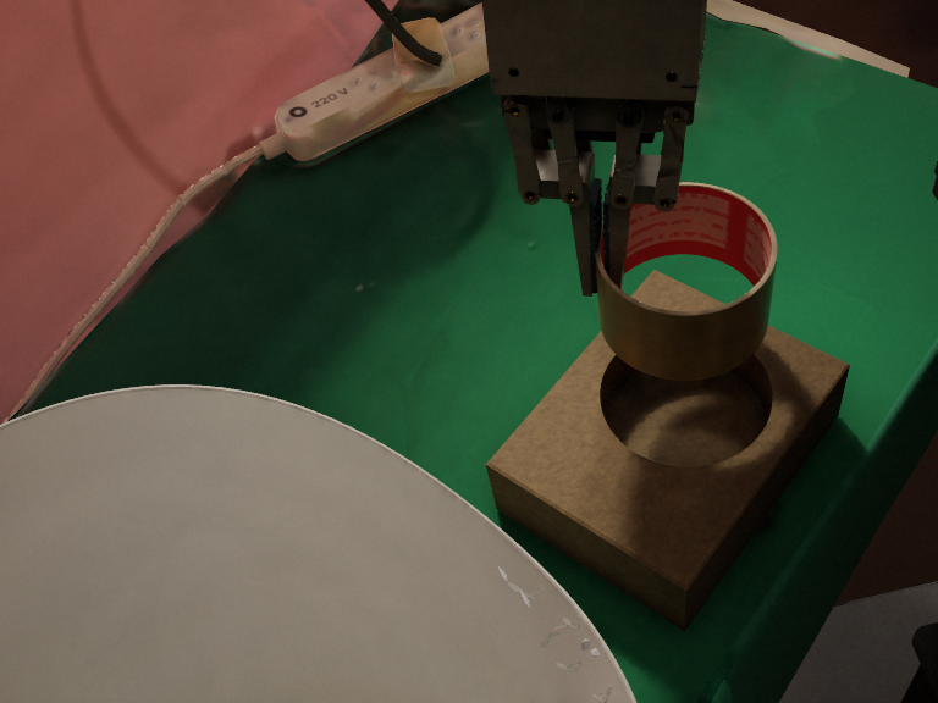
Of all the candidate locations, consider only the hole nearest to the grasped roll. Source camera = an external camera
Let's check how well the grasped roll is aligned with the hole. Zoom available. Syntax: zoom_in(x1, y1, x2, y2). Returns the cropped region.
zoom_in(470, 160, 850, 540)
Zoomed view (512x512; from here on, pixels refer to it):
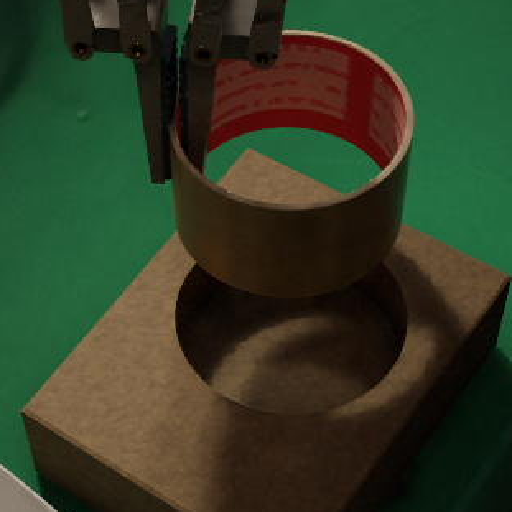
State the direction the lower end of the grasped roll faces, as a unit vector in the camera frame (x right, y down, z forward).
[0.13, 0.60, 0.79]
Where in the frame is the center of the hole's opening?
(289, 315)
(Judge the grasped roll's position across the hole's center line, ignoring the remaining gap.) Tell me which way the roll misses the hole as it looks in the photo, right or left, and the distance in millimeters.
Left, 2 millimeters
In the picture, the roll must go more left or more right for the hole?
More right
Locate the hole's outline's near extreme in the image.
(287, 414)
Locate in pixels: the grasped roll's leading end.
(286, 207)
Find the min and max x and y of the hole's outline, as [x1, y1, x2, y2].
[175, 224, 407, 413]
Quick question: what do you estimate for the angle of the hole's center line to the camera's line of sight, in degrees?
33.8
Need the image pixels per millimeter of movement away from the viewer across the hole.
2.3
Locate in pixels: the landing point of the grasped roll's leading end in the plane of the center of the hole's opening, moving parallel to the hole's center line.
(285, 258)
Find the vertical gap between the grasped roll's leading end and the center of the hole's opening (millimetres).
31
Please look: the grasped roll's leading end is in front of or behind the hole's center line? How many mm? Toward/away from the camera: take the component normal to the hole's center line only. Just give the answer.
26 mm behind
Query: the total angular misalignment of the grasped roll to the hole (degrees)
1.2
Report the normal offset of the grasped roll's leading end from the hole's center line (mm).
26
